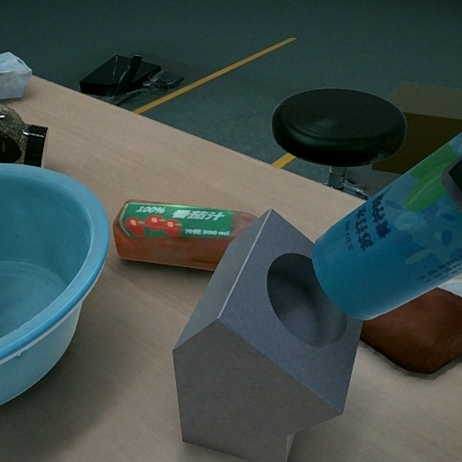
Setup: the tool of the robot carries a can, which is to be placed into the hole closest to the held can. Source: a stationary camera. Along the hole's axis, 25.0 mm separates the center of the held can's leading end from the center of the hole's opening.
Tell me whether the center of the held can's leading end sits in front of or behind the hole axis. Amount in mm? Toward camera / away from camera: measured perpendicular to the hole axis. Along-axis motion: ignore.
behind, 8.9 mm
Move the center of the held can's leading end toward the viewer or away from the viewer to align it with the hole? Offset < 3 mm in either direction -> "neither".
toward
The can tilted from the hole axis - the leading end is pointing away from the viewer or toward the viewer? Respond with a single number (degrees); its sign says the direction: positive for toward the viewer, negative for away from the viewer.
0
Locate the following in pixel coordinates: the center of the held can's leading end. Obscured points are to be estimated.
(348, 274)
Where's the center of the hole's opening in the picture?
(308, 298)
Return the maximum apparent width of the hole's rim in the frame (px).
104 px
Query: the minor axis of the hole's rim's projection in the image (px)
67 px
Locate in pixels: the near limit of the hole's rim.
(277, 317)
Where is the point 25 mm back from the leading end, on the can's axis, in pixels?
(384, 253)
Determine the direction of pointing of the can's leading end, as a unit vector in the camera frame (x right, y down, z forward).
[-0.55, 0.48, 0.68]
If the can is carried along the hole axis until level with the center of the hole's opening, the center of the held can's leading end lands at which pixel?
(317, 294)
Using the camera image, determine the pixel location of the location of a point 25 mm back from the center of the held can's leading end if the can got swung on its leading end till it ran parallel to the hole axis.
(383, 252)
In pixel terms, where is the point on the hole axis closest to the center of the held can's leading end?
(339, 278)
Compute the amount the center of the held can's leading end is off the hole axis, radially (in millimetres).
8.9 mm
